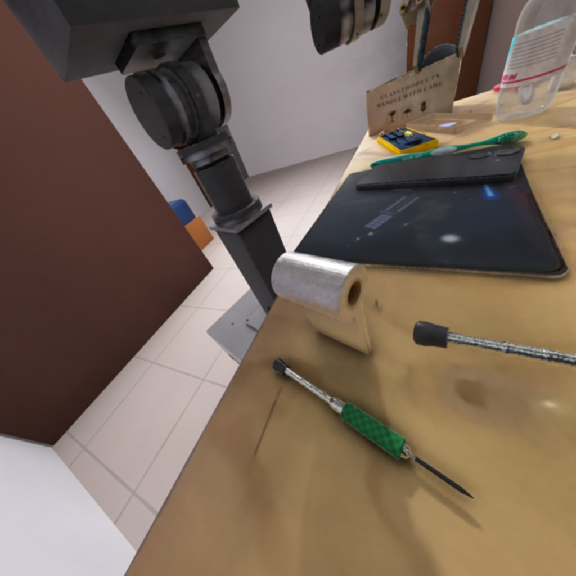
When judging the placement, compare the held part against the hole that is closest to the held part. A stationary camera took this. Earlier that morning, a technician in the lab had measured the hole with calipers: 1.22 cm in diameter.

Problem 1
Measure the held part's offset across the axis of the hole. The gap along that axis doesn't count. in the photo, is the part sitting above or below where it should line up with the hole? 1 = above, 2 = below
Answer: 2

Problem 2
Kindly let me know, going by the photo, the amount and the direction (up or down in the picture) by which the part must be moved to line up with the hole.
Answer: Up, 7.7 mm

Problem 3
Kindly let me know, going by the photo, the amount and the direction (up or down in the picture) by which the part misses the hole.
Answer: Down, 7.7 mm

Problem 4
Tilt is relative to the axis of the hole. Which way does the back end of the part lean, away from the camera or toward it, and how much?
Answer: Toward the camera, 4 degrees.

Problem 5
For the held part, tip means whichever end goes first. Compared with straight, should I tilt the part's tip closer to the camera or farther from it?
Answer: Closer to the camera.

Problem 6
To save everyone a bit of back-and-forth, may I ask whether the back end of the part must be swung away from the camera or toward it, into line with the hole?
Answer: Away

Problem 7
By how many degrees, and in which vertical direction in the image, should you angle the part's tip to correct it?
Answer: 10° up

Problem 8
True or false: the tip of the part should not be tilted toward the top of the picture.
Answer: False
